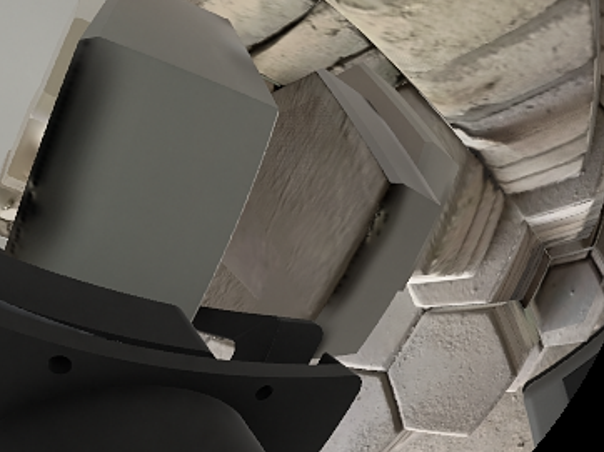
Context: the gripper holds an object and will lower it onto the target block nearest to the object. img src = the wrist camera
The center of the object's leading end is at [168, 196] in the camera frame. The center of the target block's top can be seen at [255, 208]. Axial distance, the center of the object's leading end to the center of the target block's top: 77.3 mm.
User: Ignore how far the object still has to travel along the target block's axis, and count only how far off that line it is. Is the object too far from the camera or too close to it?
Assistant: Too close to the camera, by 10.7 mm.
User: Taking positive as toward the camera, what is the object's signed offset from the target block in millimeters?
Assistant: +10.7 mm
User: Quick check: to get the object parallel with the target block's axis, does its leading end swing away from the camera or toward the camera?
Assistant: away
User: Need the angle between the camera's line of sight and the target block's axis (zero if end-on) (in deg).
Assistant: 49
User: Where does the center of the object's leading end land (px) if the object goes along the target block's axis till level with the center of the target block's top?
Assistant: [260, 224]
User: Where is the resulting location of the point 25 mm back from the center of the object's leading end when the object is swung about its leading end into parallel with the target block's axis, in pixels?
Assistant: [131, 184]
